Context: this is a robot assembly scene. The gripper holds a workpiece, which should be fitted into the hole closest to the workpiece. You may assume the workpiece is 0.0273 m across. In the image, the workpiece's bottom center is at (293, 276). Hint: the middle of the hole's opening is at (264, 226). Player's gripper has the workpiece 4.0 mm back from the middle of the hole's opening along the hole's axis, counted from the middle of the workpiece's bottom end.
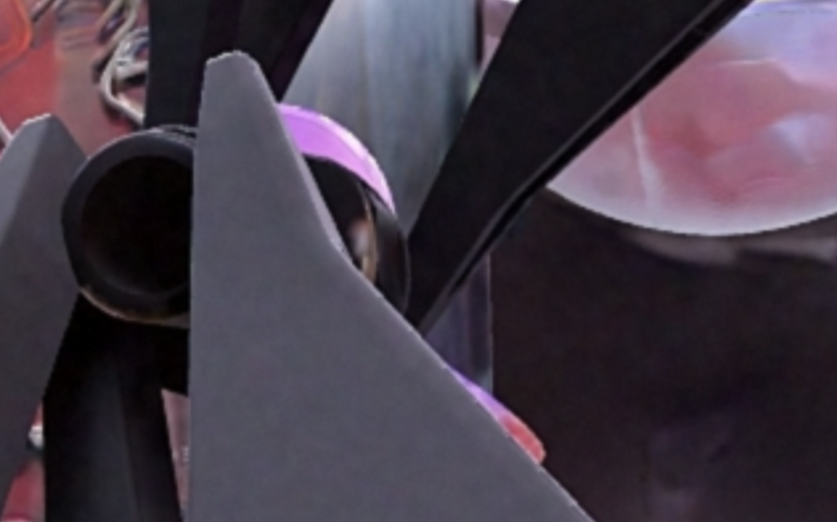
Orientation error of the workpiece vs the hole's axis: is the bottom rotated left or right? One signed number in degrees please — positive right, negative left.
4

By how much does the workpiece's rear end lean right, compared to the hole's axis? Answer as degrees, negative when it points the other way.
-4

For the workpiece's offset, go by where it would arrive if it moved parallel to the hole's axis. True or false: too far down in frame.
True

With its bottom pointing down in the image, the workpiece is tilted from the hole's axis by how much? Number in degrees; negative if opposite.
-8

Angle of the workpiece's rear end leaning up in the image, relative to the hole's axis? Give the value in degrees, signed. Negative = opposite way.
-8

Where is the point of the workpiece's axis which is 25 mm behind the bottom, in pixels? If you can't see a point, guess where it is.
(239, 257)

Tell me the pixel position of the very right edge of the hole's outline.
(381, 223)

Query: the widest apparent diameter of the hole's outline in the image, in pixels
232

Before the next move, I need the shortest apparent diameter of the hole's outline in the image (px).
218

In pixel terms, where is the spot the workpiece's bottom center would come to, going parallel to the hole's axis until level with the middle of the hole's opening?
(298, 283)

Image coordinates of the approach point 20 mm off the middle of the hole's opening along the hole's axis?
(232, 178)

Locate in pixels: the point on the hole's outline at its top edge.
(266, 115)

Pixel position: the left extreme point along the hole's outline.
(149, 229)

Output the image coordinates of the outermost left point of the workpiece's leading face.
(178, 279)
